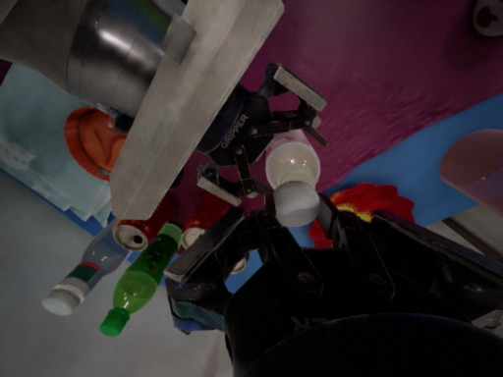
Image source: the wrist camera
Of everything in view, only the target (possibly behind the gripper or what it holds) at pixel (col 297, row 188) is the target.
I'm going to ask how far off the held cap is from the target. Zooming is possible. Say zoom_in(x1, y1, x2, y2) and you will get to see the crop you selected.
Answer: zoom_in(230, 140, 330, 240)
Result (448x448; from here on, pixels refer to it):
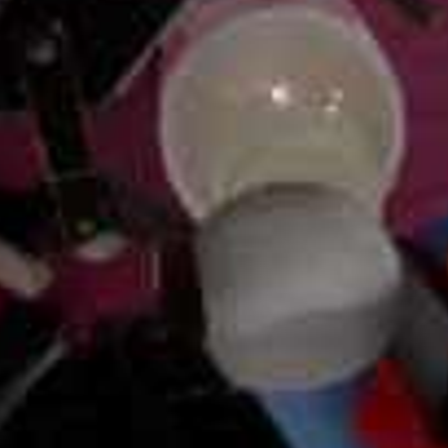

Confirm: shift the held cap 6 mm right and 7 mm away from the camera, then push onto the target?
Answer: Yes. It's already straight, so go ahead.
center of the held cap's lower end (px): (286, 273)
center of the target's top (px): (302, 217)
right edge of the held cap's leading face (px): (390, 246)
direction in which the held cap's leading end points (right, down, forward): [0.06, -0.47, 0.88]
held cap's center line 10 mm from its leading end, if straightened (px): (293, 302)
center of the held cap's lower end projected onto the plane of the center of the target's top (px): (267, 197)
